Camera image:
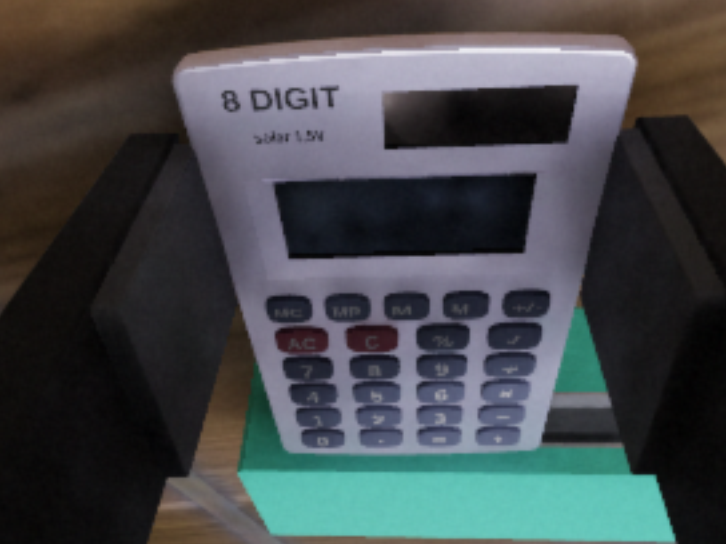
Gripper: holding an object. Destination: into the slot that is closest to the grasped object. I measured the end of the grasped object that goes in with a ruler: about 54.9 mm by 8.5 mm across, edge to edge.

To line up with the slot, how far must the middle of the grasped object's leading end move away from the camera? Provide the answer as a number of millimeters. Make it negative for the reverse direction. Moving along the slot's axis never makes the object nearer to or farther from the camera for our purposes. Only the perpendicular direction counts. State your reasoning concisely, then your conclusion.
Leading end at [410, 443], slot at [527, 418]
Gap along the axis ≈ 2.0 mm
Pushed straight in, it lands at [410, 447]
Its miss has a component of 42.2 px toward the camera
Scale that way ≈ 3.91 px/mm
Offset = 42.2 / 3.91 = 10.8 mm
=> 10.8
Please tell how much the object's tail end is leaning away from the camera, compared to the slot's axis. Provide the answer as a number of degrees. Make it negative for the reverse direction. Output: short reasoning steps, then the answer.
If it were straight, the object would be seen about 28° from end-on
It's seen about 33° from end-on
Its tail end leans 33 - 28 = 5° away from the camera, so its leading end points toward the camera
=> 5
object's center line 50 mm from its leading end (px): [406, 273]
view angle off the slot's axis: 31°
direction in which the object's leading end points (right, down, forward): [0.05, 0.59, 0.81]
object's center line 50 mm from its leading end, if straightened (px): [403, 295]
